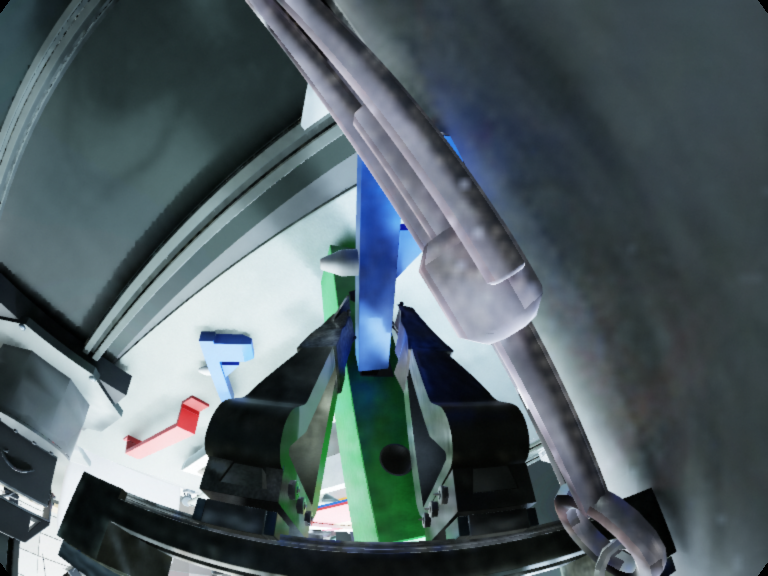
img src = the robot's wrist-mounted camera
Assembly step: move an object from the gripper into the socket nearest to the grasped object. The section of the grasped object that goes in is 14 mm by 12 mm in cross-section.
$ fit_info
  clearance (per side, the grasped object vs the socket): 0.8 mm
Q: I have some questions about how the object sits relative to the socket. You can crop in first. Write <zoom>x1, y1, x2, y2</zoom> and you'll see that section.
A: <zoom>320, 270, 460, 410</zoom>
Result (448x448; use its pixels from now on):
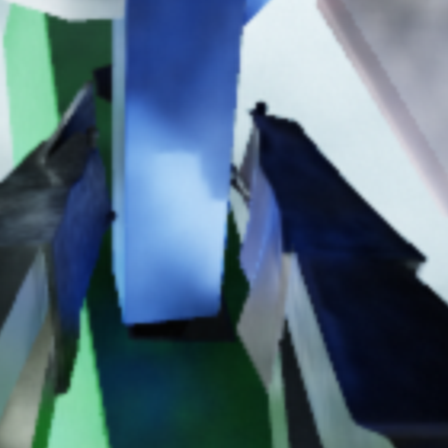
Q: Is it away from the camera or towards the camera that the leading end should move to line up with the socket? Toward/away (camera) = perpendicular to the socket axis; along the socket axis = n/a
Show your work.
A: Leading end at (165, 291), socket at (174, 302)
Gap along the axis ≈ 4.8 mm
Pushed straight in, it lands at (156, 311)
Its miss has a component of 15.8 px towards the camera
Scale that way ≈ 4.85 px/mm
Offset = 15.8 / 4.85 = 3.3 mm
Answer: away
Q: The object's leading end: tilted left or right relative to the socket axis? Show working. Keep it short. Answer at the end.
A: Leading end at (165, 291)
30 mm back along its center line: (171, 133)
If it were straight, that would be at (228, 151)
The difference has a component of 59.3 px left
At about 7.64 px/mm, that's 59.3 / 7.64 = 7.8 mm
Its tail end leans asin(7.8 / 30) = 15° that way, so its leading end points right
Answer: right
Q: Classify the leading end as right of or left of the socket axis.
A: left
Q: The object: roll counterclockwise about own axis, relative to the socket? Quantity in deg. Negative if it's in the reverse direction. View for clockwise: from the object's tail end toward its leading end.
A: -2
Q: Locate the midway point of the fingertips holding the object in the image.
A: (170, 147)
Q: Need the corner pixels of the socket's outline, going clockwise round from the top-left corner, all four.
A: (120, 266), (212, 270), (230, 338), (133, 336)
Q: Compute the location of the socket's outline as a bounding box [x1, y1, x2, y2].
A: [120, 266, 230, 338]
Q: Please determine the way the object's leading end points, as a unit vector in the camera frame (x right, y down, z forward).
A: [-0.05, 0.84, 0.55]
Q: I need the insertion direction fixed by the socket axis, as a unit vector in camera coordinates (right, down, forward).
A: [-0.30, 0.76, 0.58]
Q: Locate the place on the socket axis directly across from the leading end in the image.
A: (183, 283)
